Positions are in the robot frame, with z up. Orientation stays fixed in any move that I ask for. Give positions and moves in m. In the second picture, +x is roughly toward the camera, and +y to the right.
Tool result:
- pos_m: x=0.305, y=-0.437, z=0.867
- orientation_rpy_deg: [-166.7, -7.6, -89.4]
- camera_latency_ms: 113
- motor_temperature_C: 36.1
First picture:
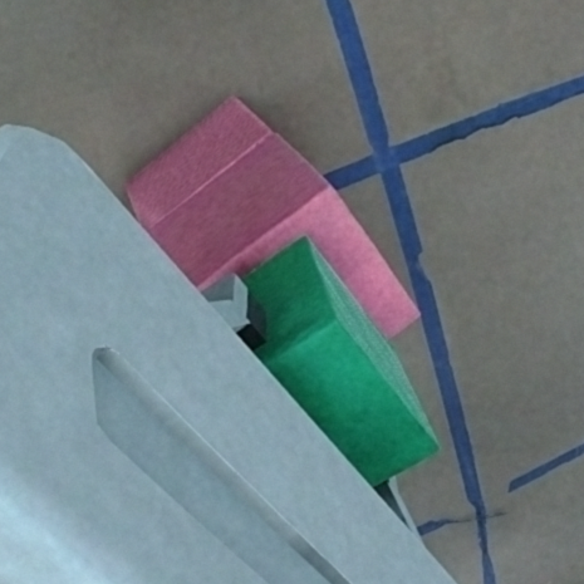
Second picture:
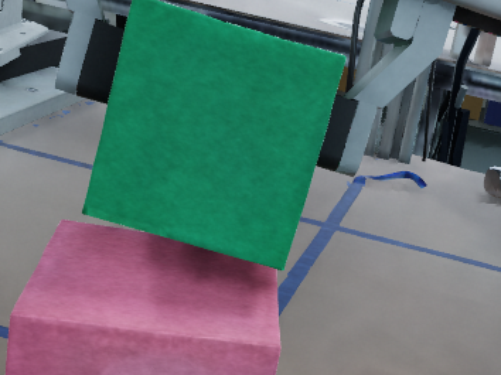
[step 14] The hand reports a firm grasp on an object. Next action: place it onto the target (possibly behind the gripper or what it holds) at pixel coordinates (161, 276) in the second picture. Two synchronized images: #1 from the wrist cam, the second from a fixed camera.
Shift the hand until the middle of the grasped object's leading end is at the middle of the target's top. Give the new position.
x=0.315, y=-0.441, z=0.855

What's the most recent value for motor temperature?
36.1 C
